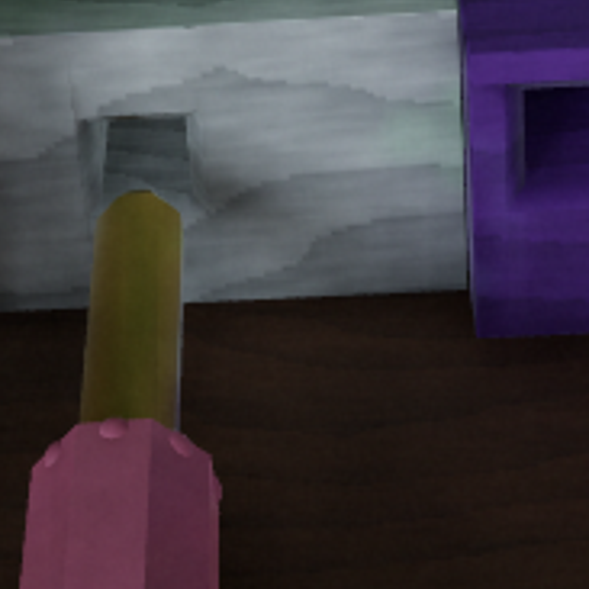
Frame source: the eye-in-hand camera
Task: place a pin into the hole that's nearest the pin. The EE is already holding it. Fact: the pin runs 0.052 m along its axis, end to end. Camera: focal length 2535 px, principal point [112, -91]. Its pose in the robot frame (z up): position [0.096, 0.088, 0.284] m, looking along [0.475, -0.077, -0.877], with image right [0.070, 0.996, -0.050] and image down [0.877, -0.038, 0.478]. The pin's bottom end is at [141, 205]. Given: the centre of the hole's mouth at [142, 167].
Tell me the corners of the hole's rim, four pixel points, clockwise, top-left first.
[82, 123], [192, 117], [201, 209], [93, 214]
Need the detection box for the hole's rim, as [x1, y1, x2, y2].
[82, 117, 201, 214]
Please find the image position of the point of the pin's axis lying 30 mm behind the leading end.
[125, 495]
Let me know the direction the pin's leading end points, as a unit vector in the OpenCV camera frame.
[0.04, -0.49, 0.87]
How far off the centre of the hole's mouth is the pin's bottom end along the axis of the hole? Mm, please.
8.3 mm
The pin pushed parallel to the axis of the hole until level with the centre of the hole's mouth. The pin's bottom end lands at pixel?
[145, 141]
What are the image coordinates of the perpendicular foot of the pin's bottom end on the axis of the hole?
[137, 232]
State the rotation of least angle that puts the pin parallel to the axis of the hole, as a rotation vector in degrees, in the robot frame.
[0, -1, 0]
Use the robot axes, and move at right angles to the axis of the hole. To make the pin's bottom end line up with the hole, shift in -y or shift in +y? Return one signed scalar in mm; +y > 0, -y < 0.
-0.4
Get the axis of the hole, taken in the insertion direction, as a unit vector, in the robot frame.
[0.00, 0.00, -1.00]
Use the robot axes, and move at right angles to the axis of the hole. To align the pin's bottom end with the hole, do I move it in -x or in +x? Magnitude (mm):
+x, 2.3 mm
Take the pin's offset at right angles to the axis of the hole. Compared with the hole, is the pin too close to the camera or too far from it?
Too close
